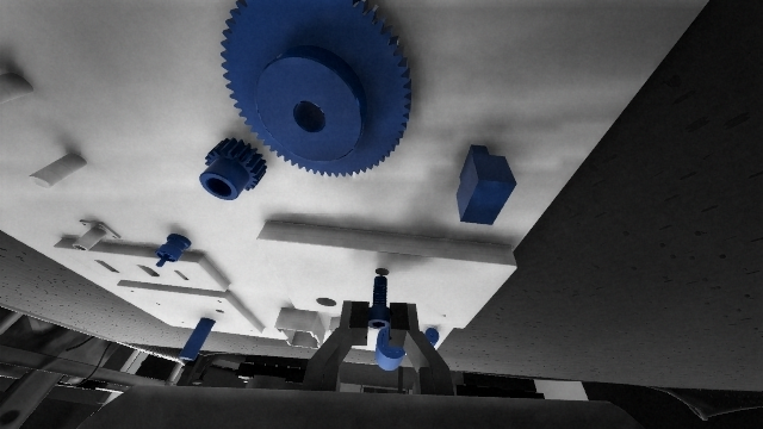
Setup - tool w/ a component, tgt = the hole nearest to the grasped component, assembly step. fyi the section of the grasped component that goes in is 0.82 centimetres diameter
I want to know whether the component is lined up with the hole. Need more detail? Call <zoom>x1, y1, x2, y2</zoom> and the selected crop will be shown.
<zoom>350, 220, 470, 340</zoom>
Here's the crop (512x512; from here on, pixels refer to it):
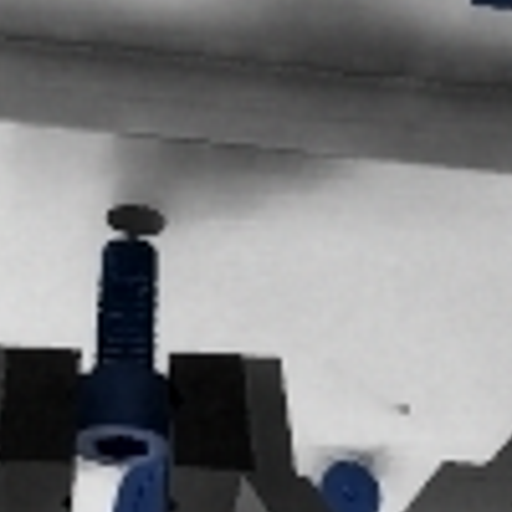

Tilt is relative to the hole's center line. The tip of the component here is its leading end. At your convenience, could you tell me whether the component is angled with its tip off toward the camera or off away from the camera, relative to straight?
Away

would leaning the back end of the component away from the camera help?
yes

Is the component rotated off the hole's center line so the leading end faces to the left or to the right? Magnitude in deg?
4 degrees left

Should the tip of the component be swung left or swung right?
It should be swung right.

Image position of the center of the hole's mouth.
[136, 221]

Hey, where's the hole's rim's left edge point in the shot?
[105, 218]

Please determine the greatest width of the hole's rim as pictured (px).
60

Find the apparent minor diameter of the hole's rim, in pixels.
31

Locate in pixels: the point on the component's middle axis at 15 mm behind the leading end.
[125, 347]

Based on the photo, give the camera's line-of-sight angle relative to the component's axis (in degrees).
58

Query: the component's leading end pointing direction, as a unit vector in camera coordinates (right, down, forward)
[0.03, -0.68, 0.74]

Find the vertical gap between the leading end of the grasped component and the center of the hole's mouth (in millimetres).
3.9

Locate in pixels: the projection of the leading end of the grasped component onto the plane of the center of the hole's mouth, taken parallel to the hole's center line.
[132, 226]
